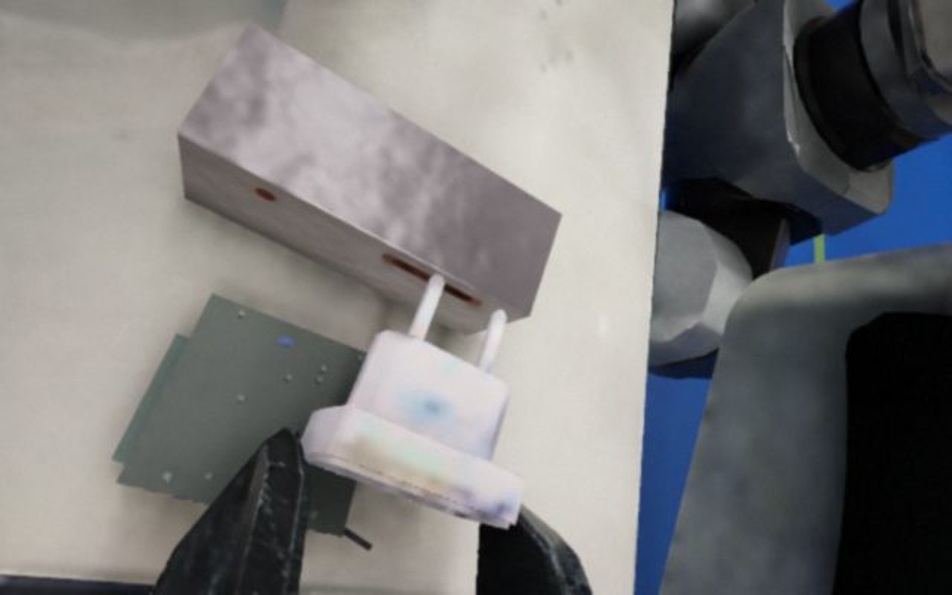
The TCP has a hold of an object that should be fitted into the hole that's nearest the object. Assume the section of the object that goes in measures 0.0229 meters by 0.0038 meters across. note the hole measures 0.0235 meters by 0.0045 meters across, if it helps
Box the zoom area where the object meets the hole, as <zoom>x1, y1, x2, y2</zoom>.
<zoom>300, 160, 690, 550</zoom>
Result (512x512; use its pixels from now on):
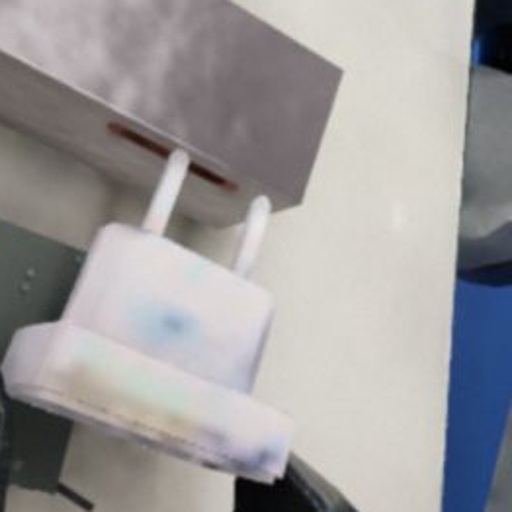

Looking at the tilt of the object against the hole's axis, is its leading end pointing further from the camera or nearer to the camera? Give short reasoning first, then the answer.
If it were straight, the object would be seen about 69° from end-on
It's seen about 66° from end-on
Its tail end leans 69 - 66 = 3° nearer to the camera, so its leading end points further from the camera
Answer: Further

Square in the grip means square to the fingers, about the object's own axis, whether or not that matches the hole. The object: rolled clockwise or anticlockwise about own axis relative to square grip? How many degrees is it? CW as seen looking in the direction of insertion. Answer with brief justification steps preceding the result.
Across its leading end, its midline runs from (173, 146) to (271, 202)
Square in the fingers, that would run from (171, 147) to (273, 201)
So it's rolled about 3° clockwise
Answer: 3° clockwise

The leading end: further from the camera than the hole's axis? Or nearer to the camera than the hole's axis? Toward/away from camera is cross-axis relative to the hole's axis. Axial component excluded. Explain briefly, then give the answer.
Leading end at (223, 175), hole at (173, 158)
Gap along the axis ≈ 2.0 mm
Pushed straight in, it lands at (227, 165)
Its miss has a component of 11.9 px nearer to the camera
Scale that way ≈ 1.87 px/mm
Offset = 11.9 / 1.87 = 6.4 mm
Answer: Nearer

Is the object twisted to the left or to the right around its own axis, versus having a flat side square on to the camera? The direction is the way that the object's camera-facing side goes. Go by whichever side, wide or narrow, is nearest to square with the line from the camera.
Right

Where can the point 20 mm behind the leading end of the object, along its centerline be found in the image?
(189, 273)

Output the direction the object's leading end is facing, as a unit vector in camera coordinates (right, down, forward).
[0.30, -0.86, 0.41]
